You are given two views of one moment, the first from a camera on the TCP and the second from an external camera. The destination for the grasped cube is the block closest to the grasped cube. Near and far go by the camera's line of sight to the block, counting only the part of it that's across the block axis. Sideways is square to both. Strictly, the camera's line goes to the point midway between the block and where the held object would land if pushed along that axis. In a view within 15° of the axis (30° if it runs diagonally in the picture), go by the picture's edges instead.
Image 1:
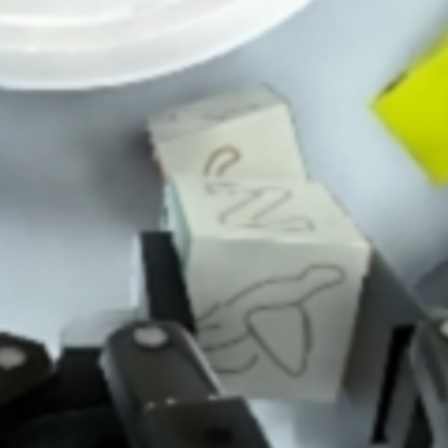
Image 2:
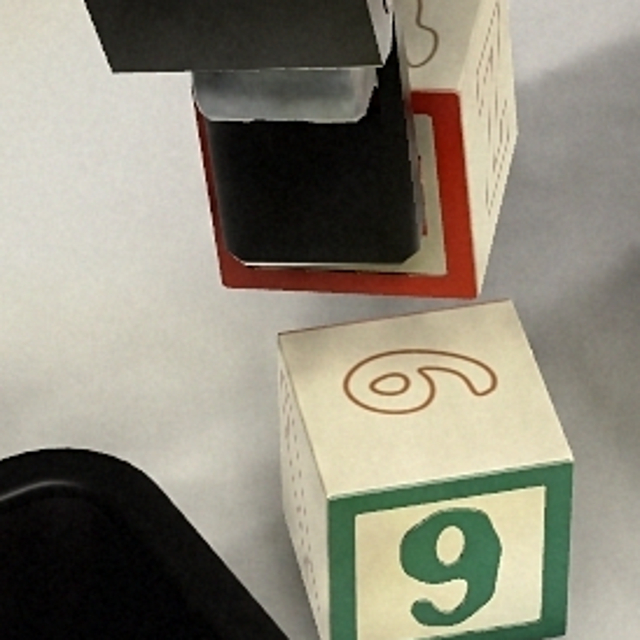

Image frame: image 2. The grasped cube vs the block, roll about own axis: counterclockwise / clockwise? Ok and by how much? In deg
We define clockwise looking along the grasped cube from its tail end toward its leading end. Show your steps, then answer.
Across its leading end, its midline runs from x=247, y=203 to x=499, y=213
Matched to the block, that would run from x=247, y=235 to x=497, y=182
So it's rolled about 22° clockwise
Answer: clockwise, 22 deg
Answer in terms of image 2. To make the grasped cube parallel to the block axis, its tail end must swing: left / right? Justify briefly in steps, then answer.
Leading end at x=372, y=208
10 mm back along its center line: x=364, y=141
If it were straight, that would be at x=371, y=140
The difference has a component of 7.1 px left
At about 8.83 px/mm, that's 7.1 / 8.83 = 0.8 mm
Its tail end leans asin(0.8 / 10) = 5° that way, so its leading end points right
Answer: right
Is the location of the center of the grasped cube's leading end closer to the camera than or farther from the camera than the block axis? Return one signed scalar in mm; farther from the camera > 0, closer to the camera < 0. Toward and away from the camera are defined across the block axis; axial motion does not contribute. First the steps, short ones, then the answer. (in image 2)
Image 2: leading end at x=372, y=208, block at x=421, y=394
Image 1: leading end at x=237, y=252, block at x=239, y=187
Let g be the gap along the axis, d the offset away from image 2's camera, and s the offset to the right in image 2
s ≈ -5.7 mm
In image 2 it looks 21.5 mm out along the axis: 0.75 g + 0.67 d + 0.01 s = 21.5
In image 1 it looks -6.8 mm across the axis (right is positive): -0.88 d + 0.47 s = -6.8
Solving: g = 24.6 mm, d = 4.7 mm
Answer: 4.7
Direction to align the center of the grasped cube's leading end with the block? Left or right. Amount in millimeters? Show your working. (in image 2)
Leading end at x=372, y=208, block at x=421, y=394
Gap along the axis ≈ 24.7 mm
Pushed straight on, it lands at x=374, y=368
Its miss has a component of 47.6 px left
Scale that way ≈ 8.37 px/mm
Offset = 47.6 / 8.37 = 5.7 mm
Answer: right, 5.7 mm
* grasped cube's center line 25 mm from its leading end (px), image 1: x=262, y=311
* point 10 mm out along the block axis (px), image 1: x=247, y=200
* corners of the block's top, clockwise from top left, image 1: x=151, y=143, x=289, y=100, x=322, y=229, x=189, y=271
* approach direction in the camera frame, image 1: [0.05, -0.22, 0.97]
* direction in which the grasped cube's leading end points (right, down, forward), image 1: [0.02, -0.30, 0.95]
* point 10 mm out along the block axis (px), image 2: x=422, y=331
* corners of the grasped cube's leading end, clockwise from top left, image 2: x=273, y=122, x=518, y=131, x=479, y=301, x=221, y=289
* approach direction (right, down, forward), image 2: [0.05, 0.74, 0.68]
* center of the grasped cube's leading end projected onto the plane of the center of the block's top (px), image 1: x=219, y=214
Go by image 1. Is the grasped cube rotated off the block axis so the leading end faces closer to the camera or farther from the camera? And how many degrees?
closer, 5 deg
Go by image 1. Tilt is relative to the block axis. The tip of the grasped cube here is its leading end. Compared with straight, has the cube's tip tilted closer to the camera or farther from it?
Closer to the camera.
